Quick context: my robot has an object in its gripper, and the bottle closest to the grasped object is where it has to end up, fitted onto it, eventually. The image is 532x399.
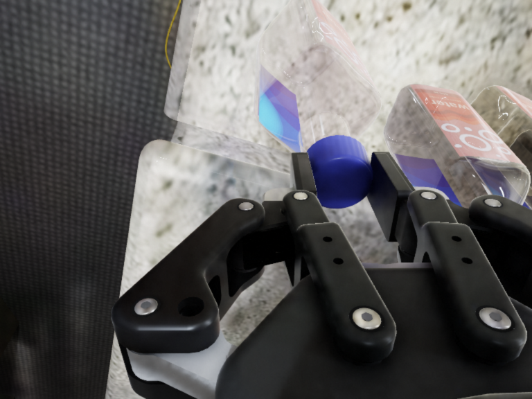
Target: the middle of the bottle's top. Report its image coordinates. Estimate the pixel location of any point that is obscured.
(328, 157)
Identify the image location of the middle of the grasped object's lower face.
(334, 163)
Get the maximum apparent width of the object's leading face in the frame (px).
66 px
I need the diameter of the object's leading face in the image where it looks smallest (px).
53 px
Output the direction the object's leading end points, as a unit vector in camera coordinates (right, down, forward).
[0.00, -0.64, 0.77]
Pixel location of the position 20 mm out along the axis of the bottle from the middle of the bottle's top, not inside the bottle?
(334, 183)
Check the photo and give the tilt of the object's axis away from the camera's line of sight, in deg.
36°
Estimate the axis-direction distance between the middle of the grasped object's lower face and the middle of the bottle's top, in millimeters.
3 mm
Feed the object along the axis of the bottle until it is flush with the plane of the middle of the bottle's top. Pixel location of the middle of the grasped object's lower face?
(334, 160)
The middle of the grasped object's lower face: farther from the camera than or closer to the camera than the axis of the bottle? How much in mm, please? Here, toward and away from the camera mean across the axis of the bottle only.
farther, 2 mm
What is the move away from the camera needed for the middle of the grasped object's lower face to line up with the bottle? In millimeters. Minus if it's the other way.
-2
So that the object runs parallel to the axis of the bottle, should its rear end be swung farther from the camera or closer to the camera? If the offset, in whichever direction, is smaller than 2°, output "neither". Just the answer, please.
neither
